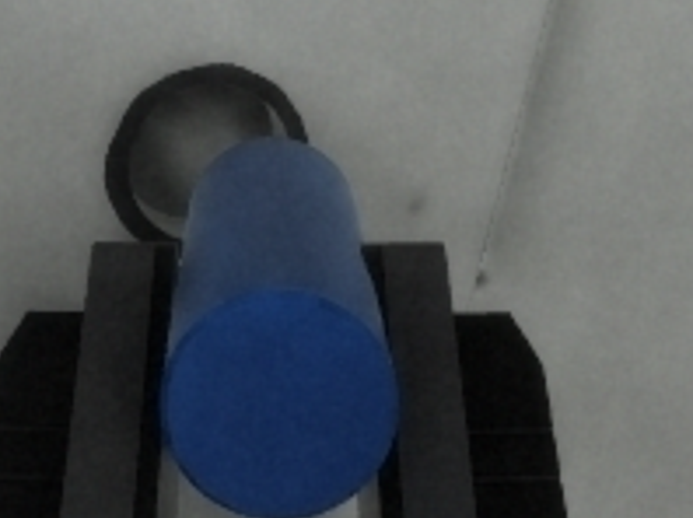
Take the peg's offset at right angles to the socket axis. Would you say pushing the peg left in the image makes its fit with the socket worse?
No
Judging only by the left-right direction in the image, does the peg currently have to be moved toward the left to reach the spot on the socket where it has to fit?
Yes
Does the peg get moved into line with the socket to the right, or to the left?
left
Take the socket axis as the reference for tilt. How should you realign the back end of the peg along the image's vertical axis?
Tilt it down
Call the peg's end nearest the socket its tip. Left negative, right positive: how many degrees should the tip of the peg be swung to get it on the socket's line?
-14°
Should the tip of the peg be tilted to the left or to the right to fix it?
The tip should be tilted to the left.
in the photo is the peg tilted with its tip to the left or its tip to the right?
right
